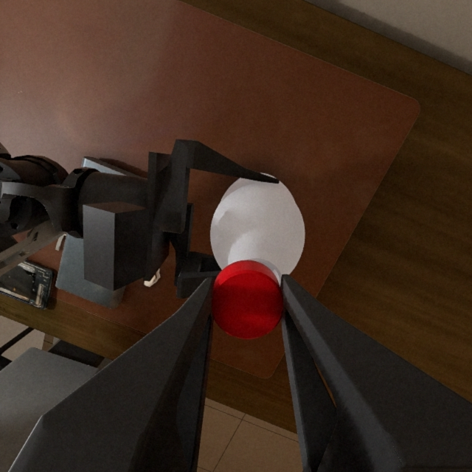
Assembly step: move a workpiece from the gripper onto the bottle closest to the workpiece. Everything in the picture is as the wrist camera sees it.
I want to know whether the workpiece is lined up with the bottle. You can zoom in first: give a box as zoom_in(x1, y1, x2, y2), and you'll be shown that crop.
zoom_in(190, 200, 340, 350)
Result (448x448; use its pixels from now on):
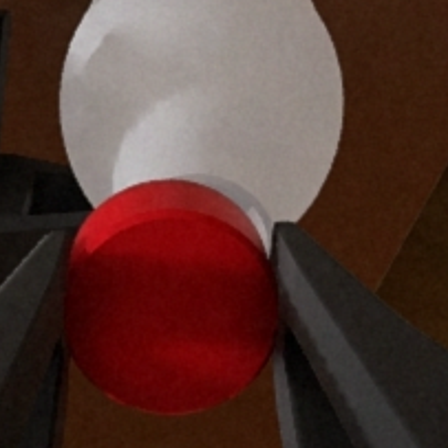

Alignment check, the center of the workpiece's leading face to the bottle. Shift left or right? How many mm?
4 mm right

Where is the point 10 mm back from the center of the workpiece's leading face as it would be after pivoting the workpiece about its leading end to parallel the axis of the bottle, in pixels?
[165, 306]

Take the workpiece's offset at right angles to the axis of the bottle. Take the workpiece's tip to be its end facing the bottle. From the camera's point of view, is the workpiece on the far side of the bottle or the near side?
The far side

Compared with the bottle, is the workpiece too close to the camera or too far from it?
Too far

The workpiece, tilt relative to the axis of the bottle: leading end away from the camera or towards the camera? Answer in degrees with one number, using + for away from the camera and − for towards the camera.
5

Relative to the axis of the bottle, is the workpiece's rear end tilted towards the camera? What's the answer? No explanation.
yes

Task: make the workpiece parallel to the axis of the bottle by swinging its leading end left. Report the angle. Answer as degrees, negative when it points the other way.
-4

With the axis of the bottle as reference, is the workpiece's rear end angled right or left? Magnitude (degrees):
4° right

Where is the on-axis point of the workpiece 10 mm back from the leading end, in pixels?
[170, 300]

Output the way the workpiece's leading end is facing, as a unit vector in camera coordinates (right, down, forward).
[0.01, -0.18, 0.98]

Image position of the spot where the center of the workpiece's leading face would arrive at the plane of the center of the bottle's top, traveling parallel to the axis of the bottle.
[168, 267]

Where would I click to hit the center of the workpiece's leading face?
[168, 273]

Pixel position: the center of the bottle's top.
[197, 247]
